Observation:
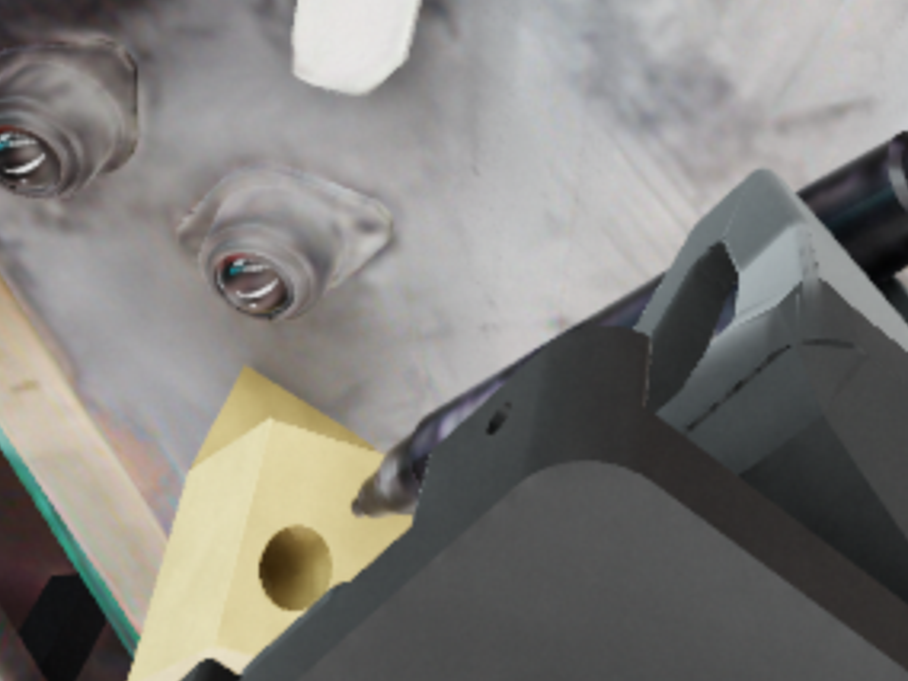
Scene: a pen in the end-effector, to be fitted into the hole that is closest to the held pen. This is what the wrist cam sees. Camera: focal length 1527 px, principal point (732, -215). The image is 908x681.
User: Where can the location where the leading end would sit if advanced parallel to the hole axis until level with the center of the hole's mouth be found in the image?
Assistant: (317, 529)
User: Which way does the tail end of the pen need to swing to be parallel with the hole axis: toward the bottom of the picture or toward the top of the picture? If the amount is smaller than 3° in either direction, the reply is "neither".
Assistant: neither
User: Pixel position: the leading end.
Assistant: (355, 509)
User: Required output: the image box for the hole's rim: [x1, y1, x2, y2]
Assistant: [259, 525, 332, 611]
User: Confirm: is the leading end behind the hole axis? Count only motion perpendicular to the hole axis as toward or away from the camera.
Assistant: yes
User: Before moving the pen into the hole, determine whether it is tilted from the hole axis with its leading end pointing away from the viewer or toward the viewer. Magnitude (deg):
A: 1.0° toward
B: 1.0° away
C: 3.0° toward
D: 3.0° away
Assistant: C
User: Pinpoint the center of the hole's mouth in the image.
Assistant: (296, 567)
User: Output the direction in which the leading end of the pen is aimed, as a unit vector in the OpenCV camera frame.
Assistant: [-0.64, 0.54, 0.54]
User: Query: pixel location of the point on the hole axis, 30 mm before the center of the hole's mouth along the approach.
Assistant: (378, 525)
